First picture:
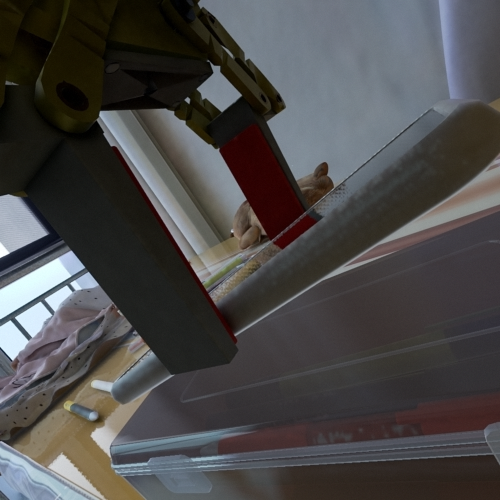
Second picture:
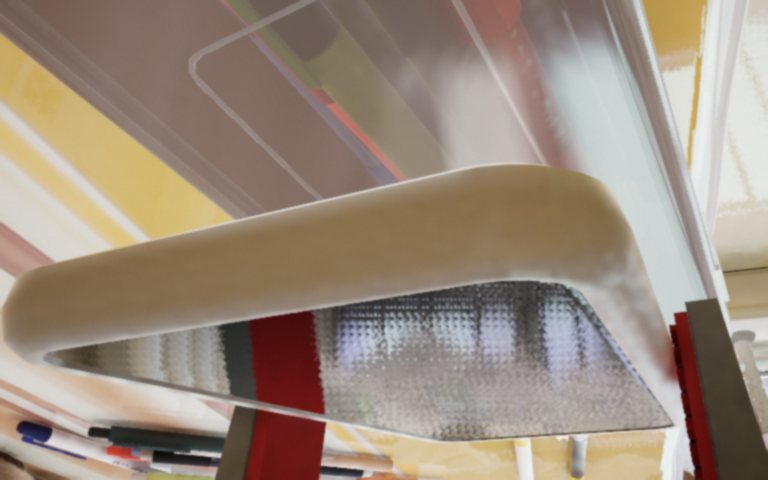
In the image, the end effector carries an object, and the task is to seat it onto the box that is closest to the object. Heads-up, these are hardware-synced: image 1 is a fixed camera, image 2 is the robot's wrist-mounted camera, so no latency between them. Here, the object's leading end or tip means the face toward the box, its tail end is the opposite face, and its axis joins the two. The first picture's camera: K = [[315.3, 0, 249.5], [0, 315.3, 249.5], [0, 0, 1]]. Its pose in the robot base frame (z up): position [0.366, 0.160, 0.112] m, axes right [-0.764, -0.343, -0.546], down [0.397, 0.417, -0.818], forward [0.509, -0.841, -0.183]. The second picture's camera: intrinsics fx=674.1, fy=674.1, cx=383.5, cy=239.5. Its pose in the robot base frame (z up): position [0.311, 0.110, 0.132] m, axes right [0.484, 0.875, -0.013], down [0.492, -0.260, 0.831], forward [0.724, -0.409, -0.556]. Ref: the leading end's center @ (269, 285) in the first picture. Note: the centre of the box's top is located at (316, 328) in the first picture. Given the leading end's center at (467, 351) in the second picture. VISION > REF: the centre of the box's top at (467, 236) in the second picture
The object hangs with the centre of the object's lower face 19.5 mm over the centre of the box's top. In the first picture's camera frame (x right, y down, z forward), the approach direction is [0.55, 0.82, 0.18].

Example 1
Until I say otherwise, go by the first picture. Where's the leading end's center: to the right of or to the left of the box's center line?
Left
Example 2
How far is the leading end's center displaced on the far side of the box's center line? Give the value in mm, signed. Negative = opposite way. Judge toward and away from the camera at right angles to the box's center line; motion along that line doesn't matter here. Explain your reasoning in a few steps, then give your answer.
The first picture: leading end at (269, 285), box at (316, 328)
The second picture: leading end at (467, 351), box at (467, 236)
Let g be the gap along the axis, d the offset away from the first picture's camera, and s the offset to the right in the first picture
s ≈ -5.6 mm
In the first picture it looks 21.7 mm out along the axis: 0.88 g + 0.48 d + 0.01 s = 21.7
In the second picture it looks -1.6 mm across the axis (right is positive): -0.63 d - 0.78 s = -1.6
Solving: g = 19.6 mm, d = 9.5 mm
So: +9.5
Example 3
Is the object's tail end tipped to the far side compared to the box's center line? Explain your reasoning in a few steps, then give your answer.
If it were straight, the object would be seen about 72° from end-on
It's seen about 82° from end-on
Its tail end leans 82 - 72 = 10° to the far side, so its leading end points to the near side
So: Yes
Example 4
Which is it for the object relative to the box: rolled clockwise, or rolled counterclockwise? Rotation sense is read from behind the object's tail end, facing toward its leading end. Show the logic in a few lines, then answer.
Across its leading end, its midline runs from (172, 355) to (484, 130)
Matched to the box, that would run from (166, 361) to (480, 128)
So it's rolled about 3° clockwise
So: Clockwise
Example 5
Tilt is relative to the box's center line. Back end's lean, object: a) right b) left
b
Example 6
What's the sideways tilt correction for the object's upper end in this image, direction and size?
Right, 8°
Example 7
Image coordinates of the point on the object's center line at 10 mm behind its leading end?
(251, 265)
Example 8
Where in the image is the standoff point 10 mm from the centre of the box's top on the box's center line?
(301, 305)
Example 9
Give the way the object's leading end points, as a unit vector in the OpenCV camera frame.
[0.66, 0.75, 0.02]
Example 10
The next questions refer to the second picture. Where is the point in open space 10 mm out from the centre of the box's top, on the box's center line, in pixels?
(470, 280)
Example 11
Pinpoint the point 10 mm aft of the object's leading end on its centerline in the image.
(470, 403)
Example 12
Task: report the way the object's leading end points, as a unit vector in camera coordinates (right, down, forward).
[-0.02, -0.93, 0.37]
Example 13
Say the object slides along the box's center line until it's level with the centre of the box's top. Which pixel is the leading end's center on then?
(462, 266)
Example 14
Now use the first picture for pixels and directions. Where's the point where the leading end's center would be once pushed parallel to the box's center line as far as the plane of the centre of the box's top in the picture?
(296, 326)
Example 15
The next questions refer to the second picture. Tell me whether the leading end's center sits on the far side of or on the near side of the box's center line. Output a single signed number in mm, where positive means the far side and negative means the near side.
+11.1
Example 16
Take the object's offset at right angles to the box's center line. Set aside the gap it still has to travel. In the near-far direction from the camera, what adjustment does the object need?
Move it nearer the camera.
